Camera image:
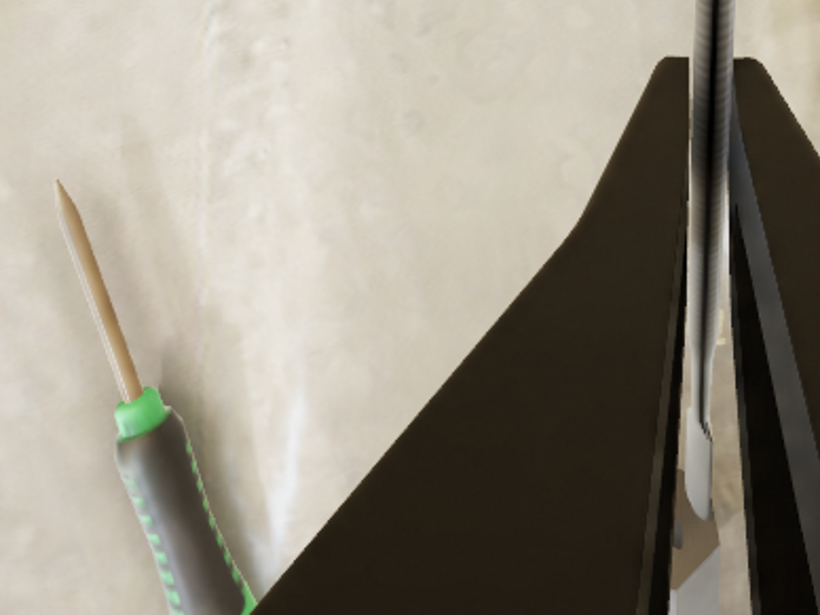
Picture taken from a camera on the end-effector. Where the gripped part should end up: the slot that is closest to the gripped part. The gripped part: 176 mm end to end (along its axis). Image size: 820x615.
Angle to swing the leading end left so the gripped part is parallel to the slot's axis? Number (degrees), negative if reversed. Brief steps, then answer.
Leading end at (696, 511)
50 mm back along its center line: (702, 347)
If it were straight, that would be at (698, 346)
The difference has a component of 3.5 px right
At about 7.35 px/mm, that's 3.5 / 7.35 = 0.5 mm
Its tail end leans asin(0.5 / 50) = 1° that way, so its leading end points left
Answer: -1

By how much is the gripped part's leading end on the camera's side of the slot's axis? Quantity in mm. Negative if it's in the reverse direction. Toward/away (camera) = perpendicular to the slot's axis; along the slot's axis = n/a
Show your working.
Leading end at (696, 511), slot at (665, 522)
Gap along the axis ≈ 0.5 mm
Pushed straight in, it lands at (696, 513)
Its miss has a component of 8.6 px farther from the camera
Scale that way ≈ 7.11 px/mm
Offset = 8.6 / 7.11 = 1.2 mm
Answer: -1.2
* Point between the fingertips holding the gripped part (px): (708, 98)
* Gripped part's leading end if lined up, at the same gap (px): (665, 520)
